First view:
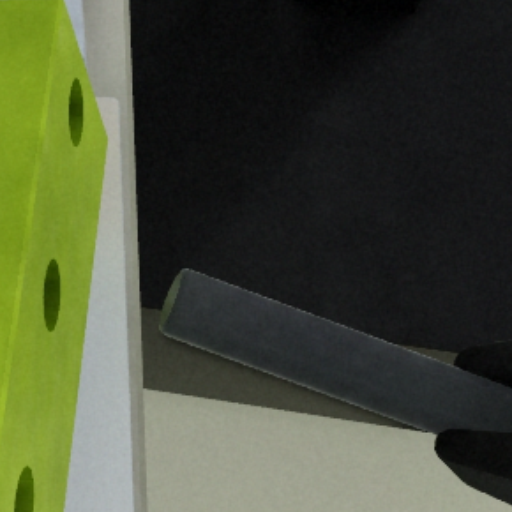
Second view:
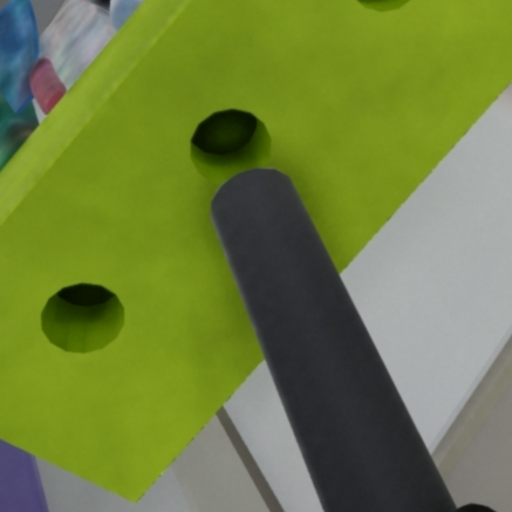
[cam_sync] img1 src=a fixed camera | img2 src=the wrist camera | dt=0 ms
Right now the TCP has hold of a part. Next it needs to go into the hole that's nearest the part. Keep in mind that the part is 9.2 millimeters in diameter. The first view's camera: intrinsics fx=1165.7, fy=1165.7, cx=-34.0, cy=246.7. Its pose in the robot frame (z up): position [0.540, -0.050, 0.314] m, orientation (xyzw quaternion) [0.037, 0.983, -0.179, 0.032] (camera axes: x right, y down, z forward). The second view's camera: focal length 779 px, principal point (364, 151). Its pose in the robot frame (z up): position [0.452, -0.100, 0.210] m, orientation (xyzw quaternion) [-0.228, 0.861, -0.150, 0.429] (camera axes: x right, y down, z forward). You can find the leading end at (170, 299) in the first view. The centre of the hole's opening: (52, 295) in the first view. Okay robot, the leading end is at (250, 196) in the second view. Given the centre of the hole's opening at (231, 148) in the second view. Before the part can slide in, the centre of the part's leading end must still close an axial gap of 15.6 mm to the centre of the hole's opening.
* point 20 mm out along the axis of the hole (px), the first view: (204, 301)
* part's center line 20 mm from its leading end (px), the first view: (316, 353)
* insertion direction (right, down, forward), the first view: [-0.95, -0.03, 0.30]
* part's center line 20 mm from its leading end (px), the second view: (321, 354)
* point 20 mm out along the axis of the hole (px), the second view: (255, 213)
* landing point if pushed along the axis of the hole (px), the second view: (232, 148)
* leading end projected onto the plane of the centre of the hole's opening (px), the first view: (52, 294)
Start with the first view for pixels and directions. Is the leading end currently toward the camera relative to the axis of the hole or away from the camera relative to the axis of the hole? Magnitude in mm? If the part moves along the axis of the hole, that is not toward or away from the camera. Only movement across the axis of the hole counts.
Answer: 0 mm
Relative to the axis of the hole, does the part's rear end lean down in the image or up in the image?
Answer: down
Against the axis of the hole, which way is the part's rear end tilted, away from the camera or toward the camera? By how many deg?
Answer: 18° away
